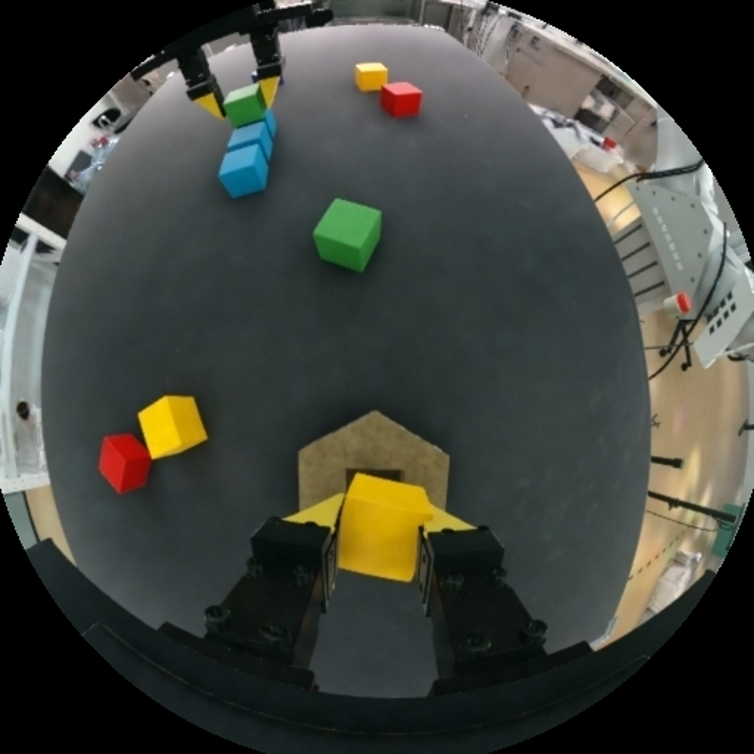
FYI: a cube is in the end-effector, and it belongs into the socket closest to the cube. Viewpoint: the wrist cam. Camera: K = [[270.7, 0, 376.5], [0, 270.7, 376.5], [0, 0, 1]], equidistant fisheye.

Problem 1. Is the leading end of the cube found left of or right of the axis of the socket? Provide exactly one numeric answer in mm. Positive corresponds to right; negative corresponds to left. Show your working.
Leading end at [382, 510], socket at [372, 497]
Gap along the axis ≈ 18.7 mm
Pushed straight in, it lands at [380, 496]
Its miss has a component of 7.6 px right
Scale that way ≈ 1.98 px/mm
Offset = 7.6 / 1.98 = 3.8 mm
=> 3.8
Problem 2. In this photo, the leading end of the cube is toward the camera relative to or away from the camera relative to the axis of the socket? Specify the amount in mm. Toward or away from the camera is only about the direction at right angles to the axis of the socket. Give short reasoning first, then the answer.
Leading end at [382, 510], socket at [372, 497]
Gap along the axis ≈ 18.7 mm
Pushed straight in, it lands at [380, 496]
Its miss has a component of 0.4 px toward the camera
Scale that way ≈ 1.8 px/mm
Offset = 0.4 / 1.8 = 0.2 mm
=> toward, 0.2 mm
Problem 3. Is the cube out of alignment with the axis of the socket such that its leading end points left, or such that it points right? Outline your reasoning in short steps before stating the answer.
Leading end at [382, 510]
20 mm back along its center line: [380, 530]
If it were straight, that would be at [384, 531]
The difference has a component of 3.5 px left
At about 2.71 px/mm, that's 3.5 / 2.71 = 1.3 mm
Its rear end leans asin(1.3 / 20) = 4° that way, so its leading end points right
=> right
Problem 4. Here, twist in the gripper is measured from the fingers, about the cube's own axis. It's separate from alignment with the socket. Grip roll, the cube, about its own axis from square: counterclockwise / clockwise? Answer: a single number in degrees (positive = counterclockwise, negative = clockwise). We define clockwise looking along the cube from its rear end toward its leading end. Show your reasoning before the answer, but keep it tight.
Across its leading end, its midline runs from [348, 502] to [415, 517]
Square in the fingers, that would run from [348, 508] to [416, 511]
So it's rolled about 11° clockwise
=> -11
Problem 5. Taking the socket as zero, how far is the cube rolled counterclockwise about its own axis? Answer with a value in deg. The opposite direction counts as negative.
-11
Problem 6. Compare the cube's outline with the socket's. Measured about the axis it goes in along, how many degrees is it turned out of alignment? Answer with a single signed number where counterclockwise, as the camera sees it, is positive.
-11 degrees
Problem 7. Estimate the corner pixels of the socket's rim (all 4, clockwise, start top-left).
[342, 467], [404, 469], [401, 524], [342, 522]
